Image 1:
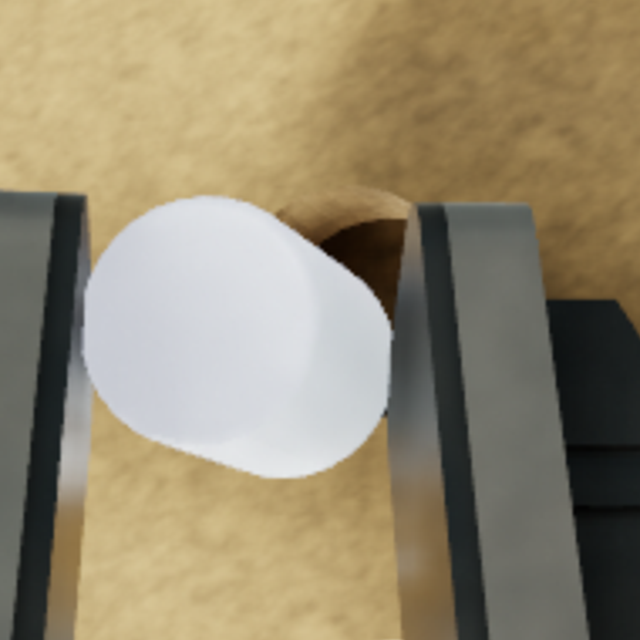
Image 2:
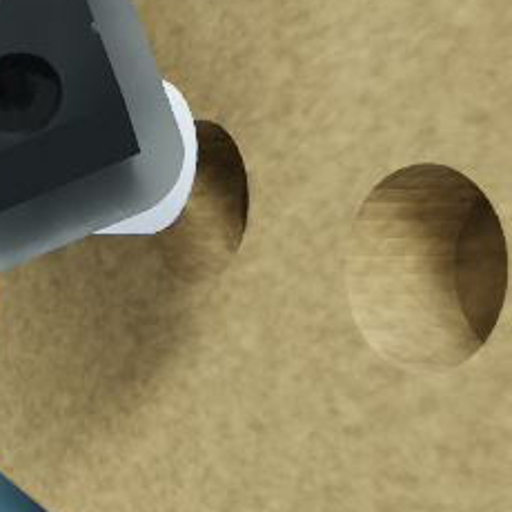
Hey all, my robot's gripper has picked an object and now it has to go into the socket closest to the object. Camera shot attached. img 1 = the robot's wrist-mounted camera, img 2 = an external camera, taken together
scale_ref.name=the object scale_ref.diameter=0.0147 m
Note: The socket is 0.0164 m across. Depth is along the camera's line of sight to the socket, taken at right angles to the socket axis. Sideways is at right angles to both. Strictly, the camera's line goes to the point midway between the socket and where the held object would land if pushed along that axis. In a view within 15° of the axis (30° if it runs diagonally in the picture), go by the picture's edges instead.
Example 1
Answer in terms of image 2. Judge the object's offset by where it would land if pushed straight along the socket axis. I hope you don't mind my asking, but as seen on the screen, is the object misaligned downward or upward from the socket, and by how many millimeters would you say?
Upward, 4.5 mm
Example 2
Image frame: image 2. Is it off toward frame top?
Yes
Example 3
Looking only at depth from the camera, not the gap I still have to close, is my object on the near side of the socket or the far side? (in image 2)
It's on the near side.
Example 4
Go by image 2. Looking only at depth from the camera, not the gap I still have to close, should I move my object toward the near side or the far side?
Toward the far side.
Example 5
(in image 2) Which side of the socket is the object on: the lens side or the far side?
the lens side
